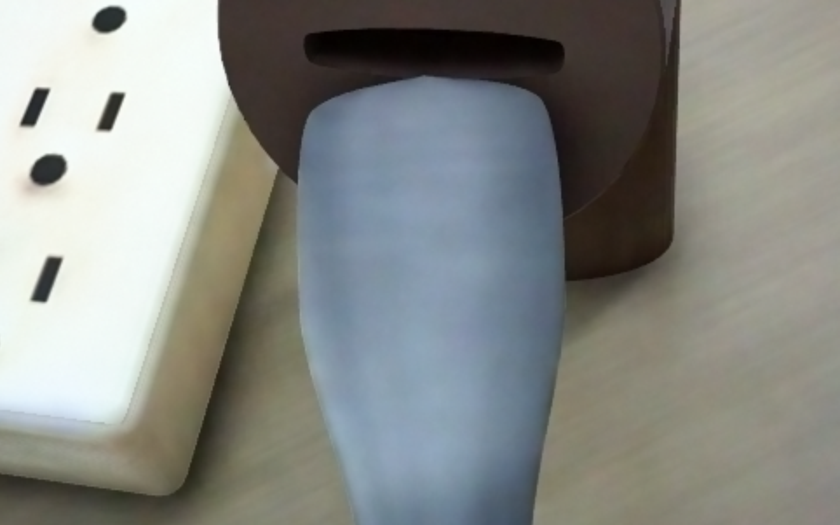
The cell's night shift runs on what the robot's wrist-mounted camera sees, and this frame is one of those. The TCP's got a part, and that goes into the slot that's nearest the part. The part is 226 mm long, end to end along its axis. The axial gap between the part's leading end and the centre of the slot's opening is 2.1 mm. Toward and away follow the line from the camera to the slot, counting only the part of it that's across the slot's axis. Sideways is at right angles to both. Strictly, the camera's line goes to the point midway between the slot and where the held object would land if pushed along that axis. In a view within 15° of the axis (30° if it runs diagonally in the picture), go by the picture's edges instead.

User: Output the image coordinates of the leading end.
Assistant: (426, 83)
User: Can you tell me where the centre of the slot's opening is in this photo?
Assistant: (431, 55)
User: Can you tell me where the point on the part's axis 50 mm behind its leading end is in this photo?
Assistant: (430, 432)
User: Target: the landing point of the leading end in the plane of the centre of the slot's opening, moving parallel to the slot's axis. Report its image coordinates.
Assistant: (430, 74)
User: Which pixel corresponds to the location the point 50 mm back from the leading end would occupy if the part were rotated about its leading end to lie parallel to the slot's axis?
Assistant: (266, 407)
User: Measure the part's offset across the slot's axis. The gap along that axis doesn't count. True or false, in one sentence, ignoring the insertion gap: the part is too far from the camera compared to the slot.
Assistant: True, it is too far from the camera.
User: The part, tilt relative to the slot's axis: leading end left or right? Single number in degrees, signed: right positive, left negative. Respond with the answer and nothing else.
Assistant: -12
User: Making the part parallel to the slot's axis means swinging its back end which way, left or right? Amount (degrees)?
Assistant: Left, 12°
